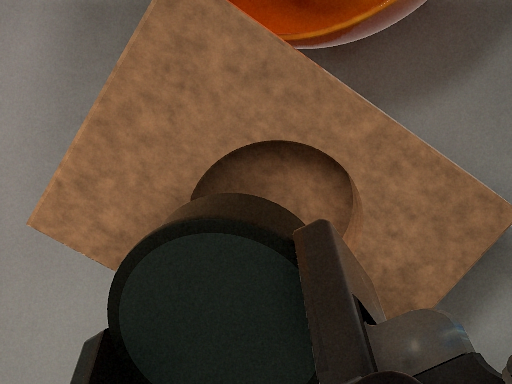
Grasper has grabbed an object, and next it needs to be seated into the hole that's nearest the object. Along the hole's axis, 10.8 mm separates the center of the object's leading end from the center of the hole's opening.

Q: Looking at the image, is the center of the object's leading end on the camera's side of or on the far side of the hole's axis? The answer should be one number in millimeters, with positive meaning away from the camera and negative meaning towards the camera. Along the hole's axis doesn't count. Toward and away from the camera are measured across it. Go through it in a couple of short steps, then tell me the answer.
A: Leading end at (236, 280), hole at (275, 226)
Gap along the axis ≈ 10.8 mm
Pushed straight in, it lands at (236, 257)
Its miss has a component of 28.6 px away from the camera
Scale that way ≈ 3.53 px/mm
Offset = 28.6 / 3.53 = 8.1 mm
So: 8.1
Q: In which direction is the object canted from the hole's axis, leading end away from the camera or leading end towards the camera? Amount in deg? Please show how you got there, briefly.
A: Leading end at (236, 280)
20 mm back along its center line: (220, 329)
If it were straight, that would be at (235, 334)
The difference has a component of 5.3 px towards the camera
At about 4.19 px/mm, that's 5.3 / 4.19 = 1.3 mm
Its tail end leans asin(1.3 / 20) = 4° that way, so its leading end points away from the camera
So: Away, 4°
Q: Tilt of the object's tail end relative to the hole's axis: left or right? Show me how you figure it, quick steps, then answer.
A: Leading end at (236, 280)
20 mm back along its center line: (220, 329)
If it were straight, that would be at (235, 334)
The difference has a component of 15.2 px left
At about 5.08 px/mm, that's 15.2 / 5.08 = 3.0 mm
Its tail end leans asin(3.0 / 20) = 9° that way, so its leading end points right
So: Left
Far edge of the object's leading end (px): (242, 358)
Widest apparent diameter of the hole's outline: 178 px
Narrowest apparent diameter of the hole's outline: 160 px
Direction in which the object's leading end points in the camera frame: [0.12, -0.32, 0.94]
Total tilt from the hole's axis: 9°
